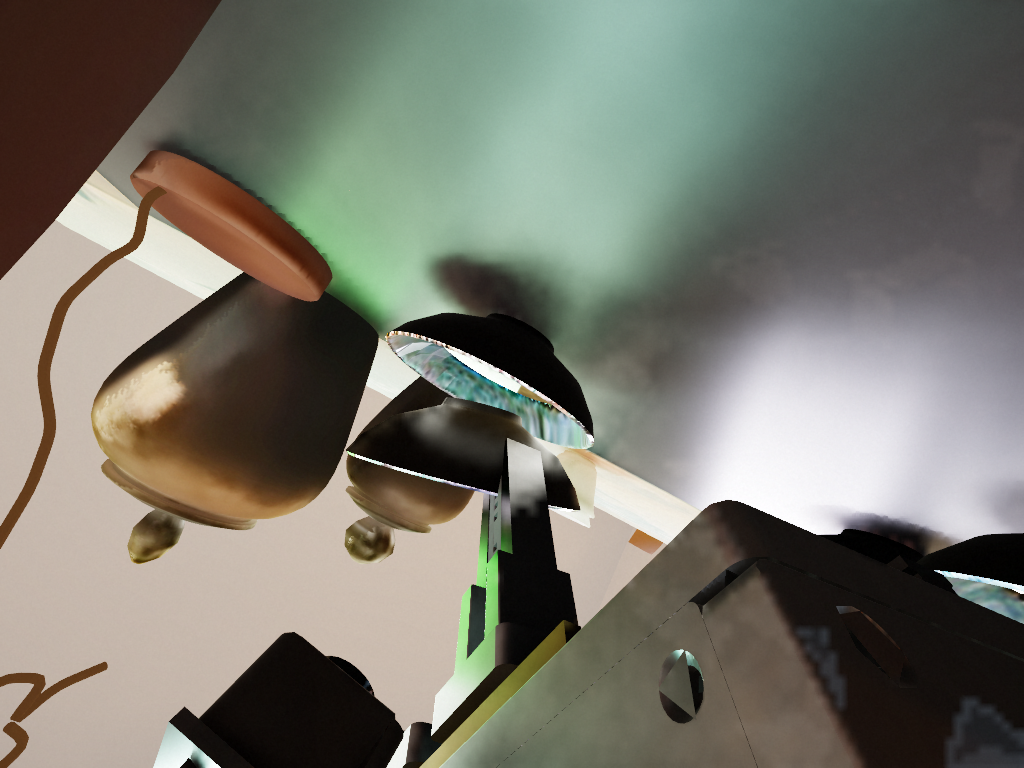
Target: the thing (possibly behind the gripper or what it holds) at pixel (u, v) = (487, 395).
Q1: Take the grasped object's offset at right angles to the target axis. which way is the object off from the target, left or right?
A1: right

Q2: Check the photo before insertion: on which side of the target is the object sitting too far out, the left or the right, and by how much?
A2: The right, 1 mm

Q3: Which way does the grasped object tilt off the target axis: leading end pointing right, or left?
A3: left

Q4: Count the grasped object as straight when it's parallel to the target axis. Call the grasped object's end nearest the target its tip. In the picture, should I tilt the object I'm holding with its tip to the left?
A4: No

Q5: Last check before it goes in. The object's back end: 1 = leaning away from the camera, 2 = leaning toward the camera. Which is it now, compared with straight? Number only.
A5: 1

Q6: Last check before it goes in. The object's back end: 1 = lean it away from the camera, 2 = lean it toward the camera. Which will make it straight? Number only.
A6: 2

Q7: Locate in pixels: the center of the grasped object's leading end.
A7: x=483, y=408

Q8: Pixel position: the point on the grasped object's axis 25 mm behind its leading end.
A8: x=465, y=475

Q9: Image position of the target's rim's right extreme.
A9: x=583, y=446

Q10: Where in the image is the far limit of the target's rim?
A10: x=480, y=410

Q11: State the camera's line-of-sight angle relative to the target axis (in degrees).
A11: 79°

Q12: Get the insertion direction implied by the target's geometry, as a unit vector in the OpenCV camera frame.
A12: [0.45, -0.86, 0.23]

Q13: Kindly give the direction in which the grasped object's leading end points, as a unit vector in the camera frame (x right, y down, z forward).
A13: [0.25, -0.95, 0.17]

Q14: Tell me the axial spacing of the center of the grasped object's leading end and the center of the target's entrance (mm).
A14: 5 mm

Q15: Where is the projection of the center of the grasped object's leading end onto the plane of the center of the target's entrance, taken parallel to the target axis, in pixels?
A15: x=489, y=397

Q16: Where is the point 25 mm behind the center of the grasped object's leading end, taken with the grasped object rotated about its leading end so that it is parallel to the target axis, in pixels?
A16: x=451, y=469
